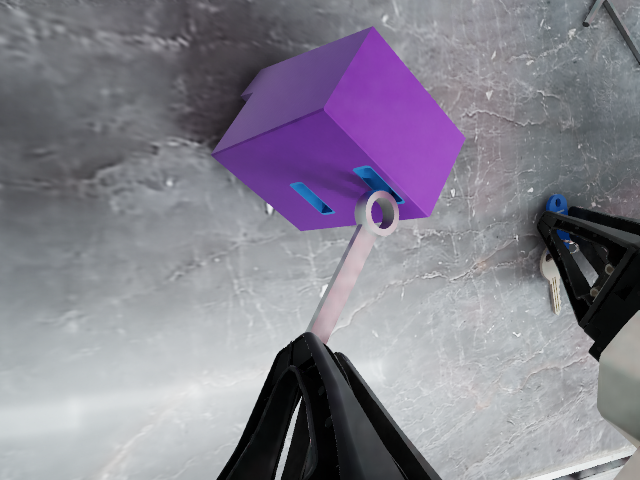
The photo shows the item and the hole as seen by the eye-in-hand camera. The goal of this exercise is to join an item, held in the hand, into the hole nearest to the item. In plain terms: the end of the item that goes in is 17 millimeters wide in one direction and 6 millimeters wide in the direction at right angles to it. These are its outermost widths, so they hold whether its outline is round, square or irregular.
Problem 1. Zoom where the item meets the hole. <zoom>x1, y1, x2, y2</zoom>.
<zoom>290, 150, 520, 380</zoom>
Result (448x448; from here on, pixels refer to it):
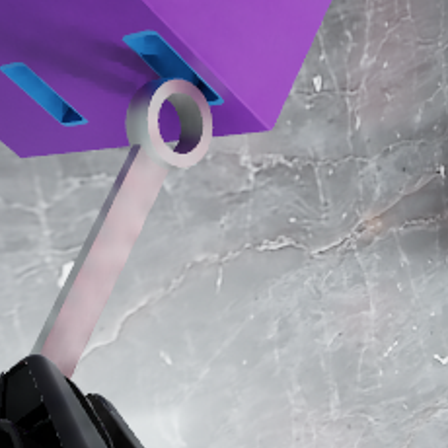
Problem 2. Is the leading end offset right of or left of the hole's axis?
right
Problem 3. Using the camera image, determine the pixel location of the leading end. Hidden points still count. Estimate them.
x=187, y=87
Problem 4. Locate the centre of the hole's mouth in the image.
x=173, y=70
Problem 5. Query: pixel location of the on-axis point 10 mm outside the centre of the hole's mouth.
x=151, y=113
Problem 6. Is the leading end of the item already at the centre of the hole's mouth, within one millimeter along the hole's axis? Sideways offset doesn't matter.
yes
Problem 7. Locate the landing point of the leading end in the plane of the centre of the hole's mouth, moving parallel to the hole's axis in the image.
x=188, y=84
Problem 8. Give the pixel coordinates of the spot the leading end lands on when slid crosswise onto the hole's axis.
x=172, y=73
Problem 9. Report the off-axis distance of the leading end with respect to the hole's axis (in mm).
4.3 mm
